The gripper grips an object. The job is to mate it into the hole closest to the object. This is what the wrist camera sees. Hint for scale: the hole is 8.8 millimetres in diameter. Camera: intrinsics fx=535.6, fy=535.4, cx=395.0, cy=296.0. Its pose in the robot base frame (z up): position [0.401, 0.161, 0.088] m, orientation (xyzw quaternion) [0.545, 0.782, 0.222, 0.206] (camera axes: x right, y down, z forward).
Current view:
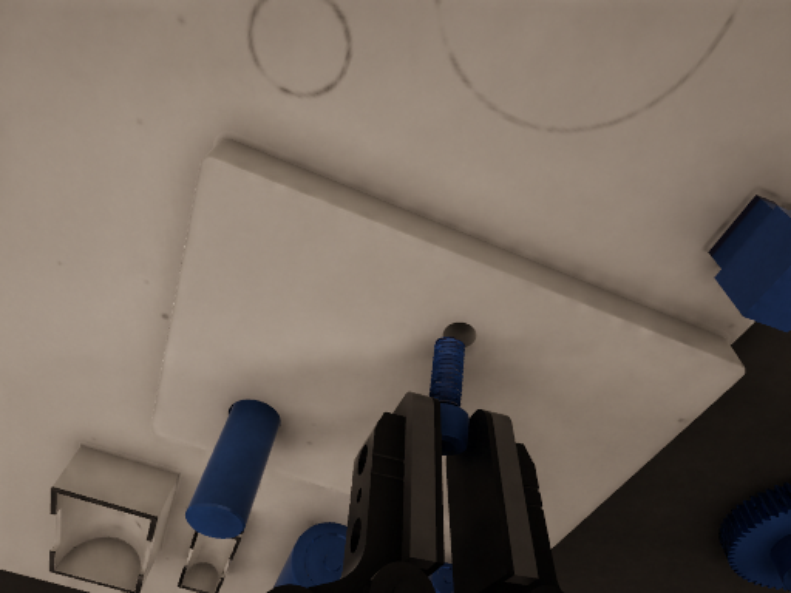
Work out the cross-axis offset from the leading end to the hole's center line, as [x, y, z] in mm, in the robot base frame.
[-1.3, 2.3, 0.0]
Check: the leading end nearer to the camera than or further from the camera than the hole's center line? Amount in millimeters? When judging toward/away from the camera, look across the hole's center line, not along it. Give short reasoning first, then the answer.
Leading end at [449, 343], hole at [459, 335]
Gap along the axis ≈ 3.1 mm
Pushed straight in, it lands at [449, 336]
Its miss has a component of 0.8 px further from the camera
Scale that way ≈ 2.86 px/mm
Offset = 0.8 / 2.86 = 0.3 mm
Answer: 0.3 mm further
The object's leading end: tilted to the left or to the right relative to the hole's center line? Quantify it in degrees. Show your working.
Leading end at [449, 343]
20 mm back along its center line: [443, 412]
If it were straight, that would be at [450, 398]
The difference has a component of 6.8 px to the left
At about 4.17 px/mm, that's 6.8 / 4.17 = 1.6 mm
Its back end leans asin(1.6 / 20) = 5° that way, so its leading end points to the right
Answer: 5 degrees right
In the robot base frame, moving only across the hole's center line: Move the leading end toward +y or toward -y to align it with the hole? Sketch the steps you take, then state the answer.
Move to the right ≈ 2.6 mm, along [-0.39, 0.92, 0.00]
Move further from the camera ≈ -0.3 mm, along [0.92, 0.39, 0.00]
y: 2.6 × 0.92 + -0.3 × 0.39 = 2.3 mm
Answer: +y
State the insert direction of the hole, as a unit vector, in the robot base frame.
[0.00, 0.00, -1.00]
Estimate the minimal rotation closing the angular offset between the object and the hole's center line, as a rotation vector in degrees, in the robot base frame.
[2, -18, 0]
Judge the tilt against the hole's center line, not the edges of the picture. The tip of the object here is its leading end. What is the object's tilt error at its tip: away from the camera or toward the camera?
The tip is off by 17° toward the camera.
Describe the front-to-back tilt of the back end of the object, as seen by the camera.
Leaning away from the camera
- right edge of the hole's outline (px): [476, 335]
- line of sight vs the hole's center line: 39 degrees
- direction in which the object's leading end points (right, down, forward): [0.14, -0.79, 0.60]
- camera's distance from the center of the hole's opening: 14.7 cm
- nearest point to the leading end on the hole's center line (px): [459, 343]
